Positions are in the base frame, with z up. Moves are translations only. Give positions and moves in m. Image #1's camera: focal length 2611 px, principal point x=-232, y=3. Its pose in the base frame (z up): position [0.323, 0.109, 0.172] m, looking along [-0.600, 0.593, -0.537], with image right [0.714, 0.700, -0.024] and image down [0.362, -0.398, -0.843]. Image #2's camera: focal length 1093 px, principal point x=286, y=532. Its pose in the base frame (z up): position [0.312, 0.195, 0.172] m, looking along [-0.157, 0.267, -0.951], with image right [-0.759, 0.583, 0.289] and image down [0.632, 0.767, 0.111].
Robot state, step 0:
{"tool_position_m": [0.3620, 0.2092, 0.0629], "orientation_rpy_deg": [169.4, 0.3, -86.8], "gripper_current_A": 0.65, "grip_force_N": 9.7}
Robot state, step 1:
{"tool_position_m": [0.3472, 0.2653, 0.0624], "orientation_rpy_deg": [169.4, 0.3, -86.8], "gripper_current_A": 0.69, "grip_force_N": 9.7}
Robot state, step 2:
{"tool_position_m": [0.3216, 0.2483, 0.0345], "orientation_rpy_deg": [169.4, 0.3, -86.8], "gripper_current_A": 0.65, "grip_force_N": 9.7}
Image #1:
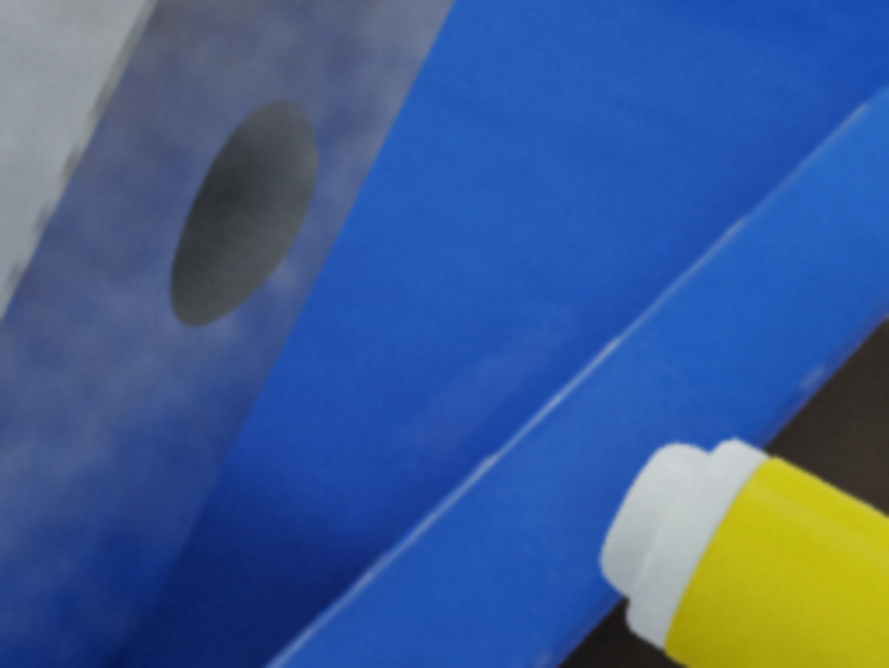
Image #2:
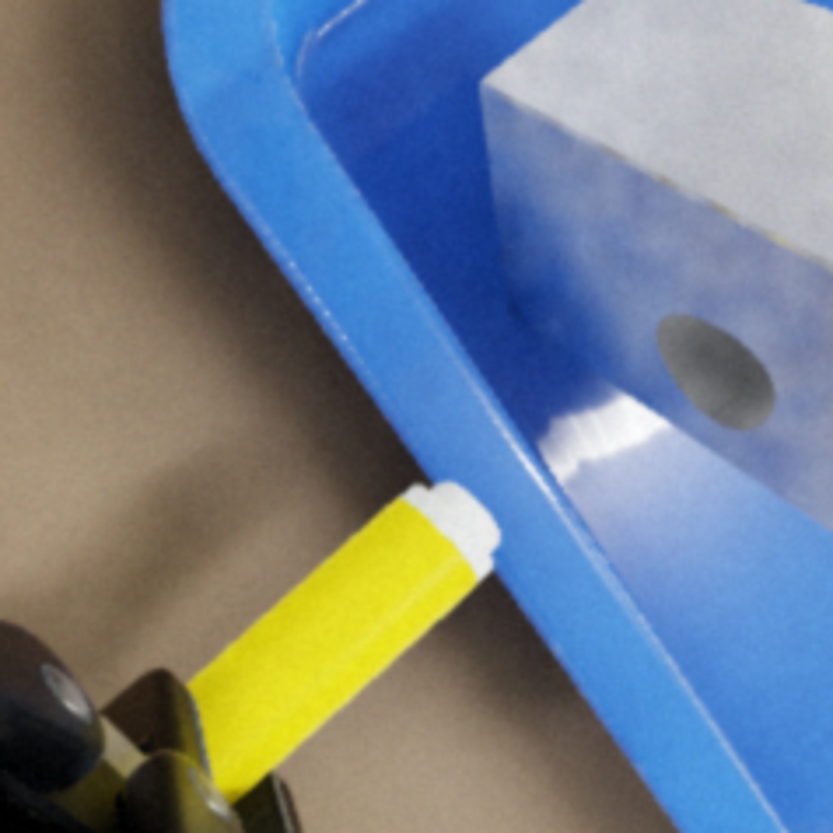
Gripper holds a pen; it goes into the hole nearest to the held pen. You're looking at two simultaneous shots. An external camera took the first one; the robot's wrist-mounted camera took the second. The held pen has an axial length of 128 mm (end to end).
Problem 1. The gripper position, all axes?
[0.3216, 0.2483, 0.0345]
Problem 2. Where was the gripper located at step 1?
[0.3472, 0.2653, 0.0624]
